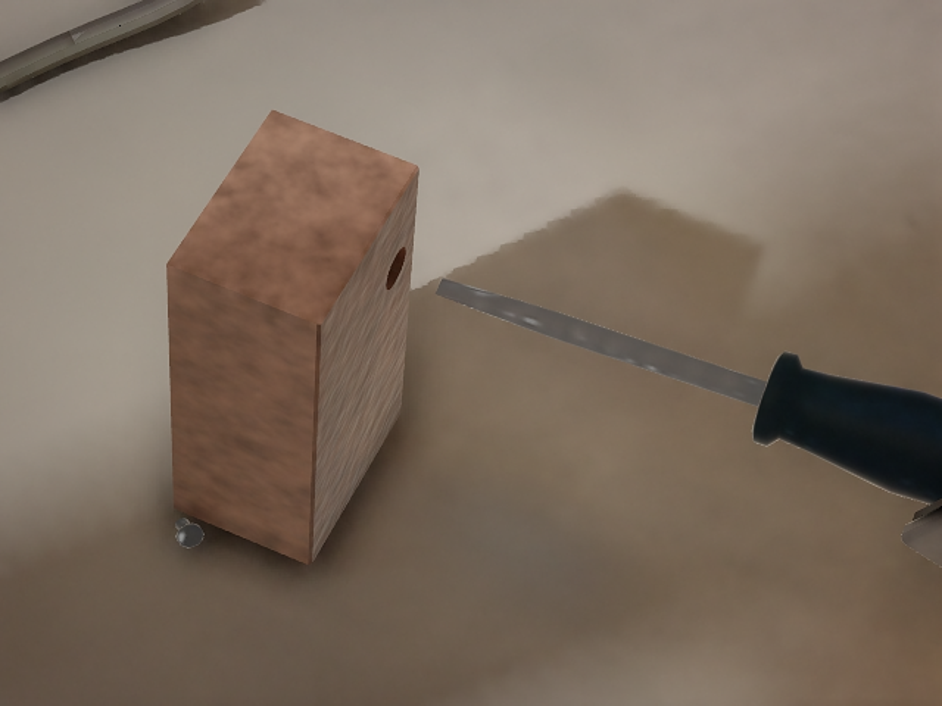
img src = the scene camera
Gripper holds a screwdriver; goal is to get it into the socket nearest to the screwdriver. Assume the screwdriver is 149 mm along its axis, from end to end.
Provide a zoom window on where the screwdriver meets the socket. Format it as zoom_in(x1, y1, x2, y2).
zoom_in(270, 160, 550, 440)
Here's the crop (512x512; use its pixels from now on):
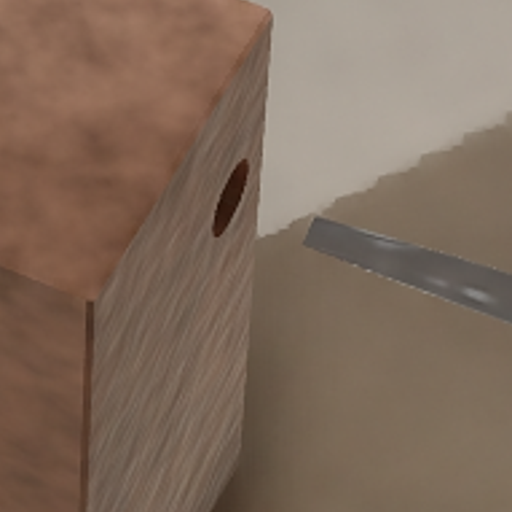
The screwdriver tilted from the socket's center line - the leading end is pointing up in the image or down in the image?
Down
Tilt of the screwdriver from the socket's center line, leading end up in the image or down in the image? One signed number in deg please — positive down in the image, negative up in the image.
+3
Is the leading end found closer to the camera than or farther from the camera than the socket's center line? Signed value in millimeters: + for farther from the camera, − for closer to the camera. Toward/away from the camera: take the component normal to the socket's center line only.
-0.1
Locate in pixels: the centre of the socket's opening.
(230, 198)
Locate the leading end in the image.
(309, 230)
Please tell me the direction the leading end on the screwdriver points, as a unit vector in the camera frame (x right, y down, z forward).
[-0.93, -0.32, 0.18]
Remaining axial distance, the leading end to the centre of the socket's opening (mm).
9.2 mm
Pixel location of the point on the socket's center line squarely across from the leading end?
(309, 229)
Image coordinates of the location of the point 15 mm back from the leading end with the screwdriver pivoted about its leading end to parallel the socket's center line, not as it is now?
(439, 282)
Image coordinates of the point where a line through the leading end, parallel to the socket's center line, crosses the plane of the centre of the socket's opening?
(230, 199)
